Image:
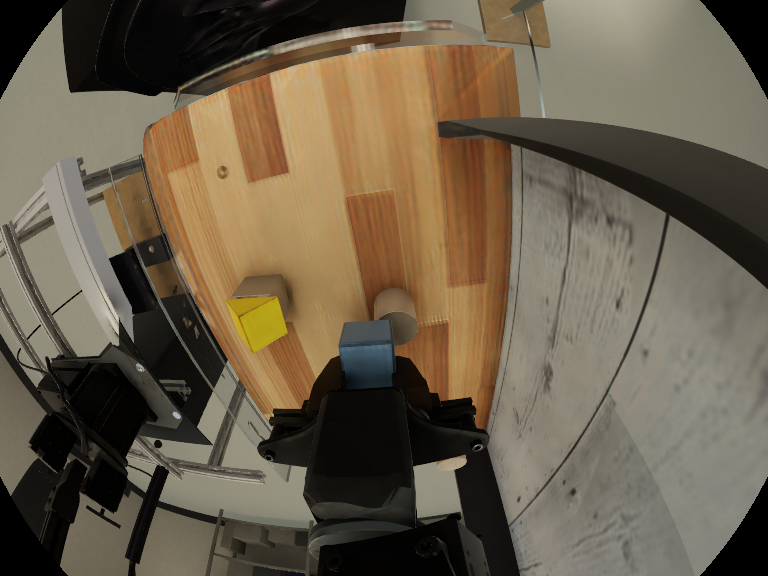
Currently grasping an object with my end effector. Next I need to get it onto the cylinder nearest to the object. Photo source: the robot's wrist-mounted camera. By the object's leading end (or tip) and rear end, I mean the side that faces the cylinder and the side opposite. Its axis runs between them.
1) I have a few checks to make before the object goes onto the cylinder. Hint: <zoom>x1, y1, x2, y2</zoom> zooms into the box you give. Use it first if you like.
<zoom>290, 280, 440, 430</zoom>
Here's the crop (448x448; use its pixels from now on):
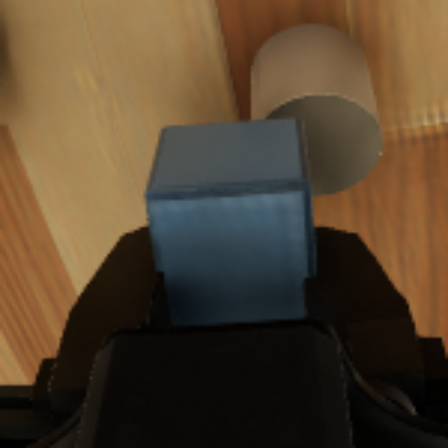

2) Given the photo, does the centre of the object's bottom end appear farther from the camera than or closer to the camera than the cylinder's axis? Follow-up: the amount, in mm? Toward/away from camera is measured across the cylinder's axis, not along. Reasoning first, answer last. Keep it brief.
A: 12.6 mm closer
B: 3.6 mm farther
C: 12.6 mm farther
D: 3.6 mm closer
Leading end at [244, 251], cylinder at [317, 148]
Gap along the axis ≈ 17.5 mm
Pushed straight on, it lands at [244, 196]
Its miss has a component of 43.7 px farther from the camera
Scale that way ≈ 3.48 px/mm
Offset = 43.7 / 3.48 = 12.6 mm
Answer: C

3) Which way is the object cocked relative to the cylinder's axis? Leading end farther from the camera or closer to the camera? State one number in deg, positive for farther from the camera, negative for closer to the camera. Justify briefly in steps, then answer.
If it were straight, the object would be seen about 45° from end-on
It's seen about 32° from end-on
Its rear end leans 45 - 32 = 13° closer to the camera, so its leading end points farther from the camera
Answer: 13
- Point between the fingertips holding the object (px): [244, 274]
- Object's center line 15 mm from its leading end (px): [243, 291]
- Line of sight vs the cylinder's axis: 39°
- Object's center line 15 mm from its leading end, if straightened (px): [244, 304]
